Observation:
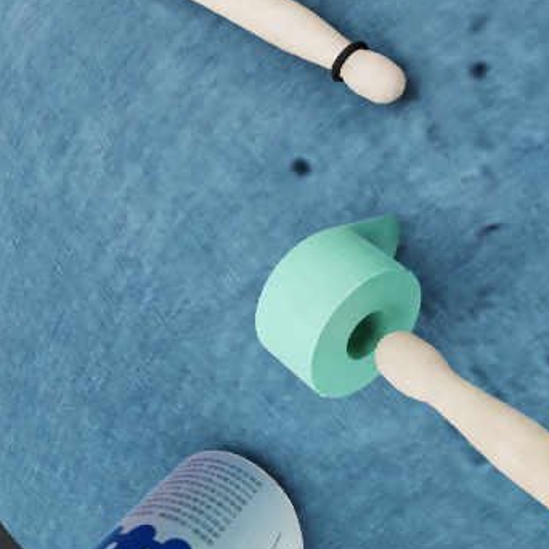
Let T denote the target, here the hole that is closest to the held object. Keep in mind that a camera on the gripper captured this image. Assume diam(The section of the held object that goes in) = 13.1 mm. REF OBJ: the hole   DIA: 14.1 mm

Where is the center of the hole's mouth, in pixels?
(368, 335)

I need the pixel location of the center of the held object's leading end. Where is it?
(381, 342)

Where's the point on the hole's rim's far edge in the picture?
(379, 344)

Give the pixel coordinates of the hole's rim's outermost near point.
(356, 326)

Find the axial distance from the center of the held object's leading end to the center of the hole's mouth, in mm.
3.7 mm

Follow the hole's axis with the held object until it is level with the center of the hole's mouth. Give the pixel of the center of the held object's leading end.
(372, 335)

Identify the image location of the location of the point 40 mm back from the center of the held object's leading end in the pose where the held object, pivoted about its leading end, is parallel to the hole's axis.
(499, 433)

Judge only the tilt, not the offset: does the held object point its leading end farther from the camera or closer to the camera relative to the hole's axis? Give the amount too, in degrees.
Closer, 8°

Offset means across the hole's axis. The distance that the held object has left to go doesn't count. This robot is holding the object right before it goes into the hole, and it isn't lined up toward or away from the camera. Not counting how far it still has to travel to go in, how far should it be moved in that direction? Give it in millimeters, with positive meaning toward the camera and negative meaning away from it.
+1.5 mm

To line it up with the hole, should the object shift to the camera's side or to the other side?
the camera's side
